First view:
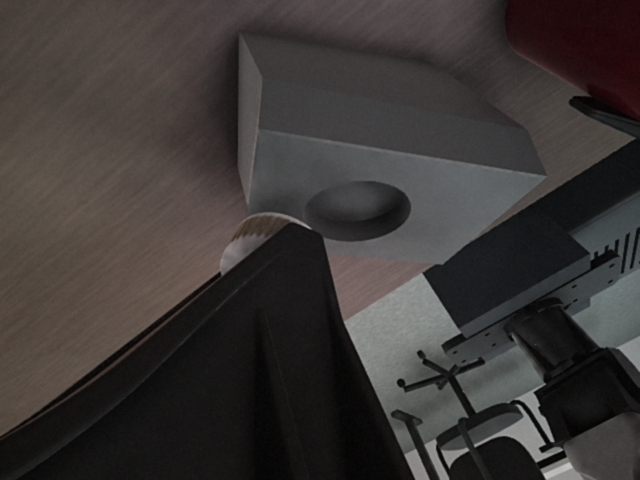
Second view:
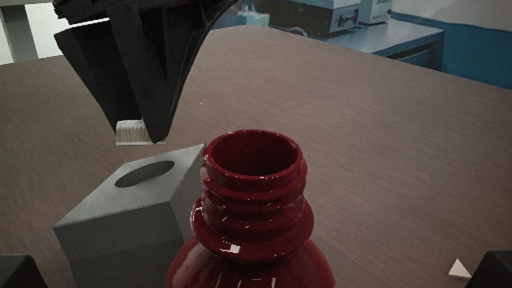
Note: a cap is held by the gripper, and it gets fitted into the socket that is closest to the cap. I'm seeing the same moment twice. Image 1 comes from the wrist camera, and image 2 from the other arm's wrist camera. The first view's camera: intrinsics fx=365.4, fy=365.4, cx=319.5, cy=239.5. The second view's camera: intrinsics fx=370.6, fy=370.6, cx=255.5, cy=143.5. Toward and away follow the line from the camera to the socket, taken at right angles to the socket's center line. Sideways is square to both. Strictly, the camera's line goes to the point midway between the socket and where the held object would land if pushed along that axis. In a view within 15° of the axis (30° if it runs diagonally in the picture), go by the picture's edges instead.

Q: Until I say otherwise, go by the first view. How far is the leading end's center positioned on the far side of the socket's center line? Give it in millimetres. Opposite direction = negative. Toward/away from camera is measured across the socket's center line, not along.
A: 1

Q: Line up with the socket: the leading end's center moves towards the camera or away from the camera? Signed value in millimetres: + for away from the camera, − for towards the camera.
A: -1

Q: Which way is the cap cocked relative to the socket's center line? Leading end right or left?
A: Right

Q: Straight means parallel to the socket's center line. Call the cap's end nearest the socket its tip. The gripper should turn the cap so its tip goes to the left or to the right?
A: So the tip goes to the left.

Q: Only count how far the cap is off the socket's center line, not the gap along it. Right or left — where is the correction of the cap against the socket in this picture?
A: Right

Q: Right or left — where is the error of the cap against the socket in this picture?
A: Left

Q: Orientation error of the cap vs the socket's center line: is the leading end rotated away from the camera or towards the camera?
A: Away

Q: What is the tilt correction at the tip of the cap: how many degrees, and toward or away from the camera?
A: 17° toward the camera
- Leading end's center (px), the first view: [281, 248]
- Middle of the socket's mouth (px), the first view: [356, 215]
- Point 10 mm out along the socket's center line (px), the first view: [358, 240]
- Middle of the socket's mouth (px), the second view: [145, 173]
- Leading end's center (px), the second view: [141, 145]
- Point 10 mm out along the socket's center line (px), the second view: [139, 157]
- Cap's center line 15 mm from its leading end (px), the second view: [141, 121]
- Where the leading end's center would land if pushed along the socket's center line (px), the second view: [147, 161]
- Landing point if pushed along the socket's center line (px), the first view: [282, 218]
